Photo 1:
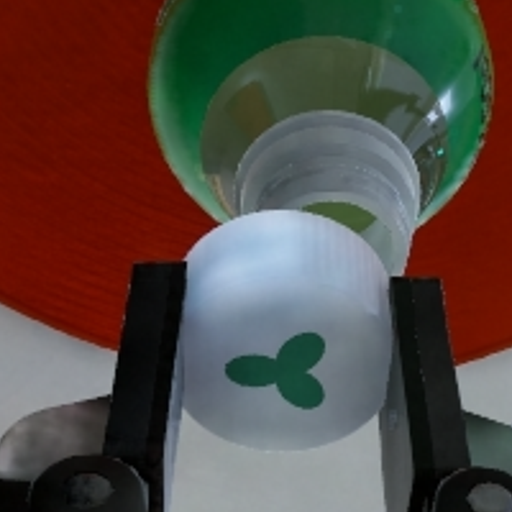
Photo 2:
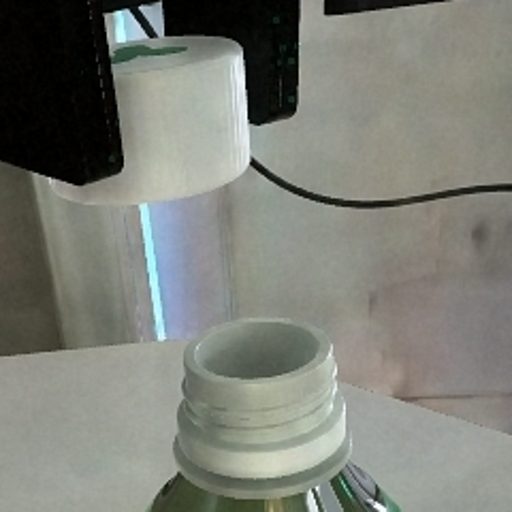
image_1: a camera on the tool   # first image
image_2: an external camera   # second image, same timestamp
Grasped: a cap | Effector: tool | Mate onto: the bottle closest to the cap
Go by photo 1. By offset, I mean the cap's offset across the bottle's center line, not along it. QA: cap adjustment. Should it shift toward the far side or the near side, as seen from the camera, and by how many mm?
Far side, 12.5 mm
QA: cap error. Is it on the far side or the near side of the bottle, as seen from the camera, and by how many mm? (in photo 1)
Near side, 12.5 mm
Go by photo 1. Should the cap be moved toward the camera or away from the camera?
away from the camera
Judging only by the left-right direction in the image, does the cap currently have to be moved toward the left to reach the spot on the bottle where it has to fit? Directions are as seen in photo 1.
No
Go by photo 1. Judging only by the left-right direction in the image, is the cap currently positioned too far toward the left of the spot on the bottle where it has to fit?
Yes
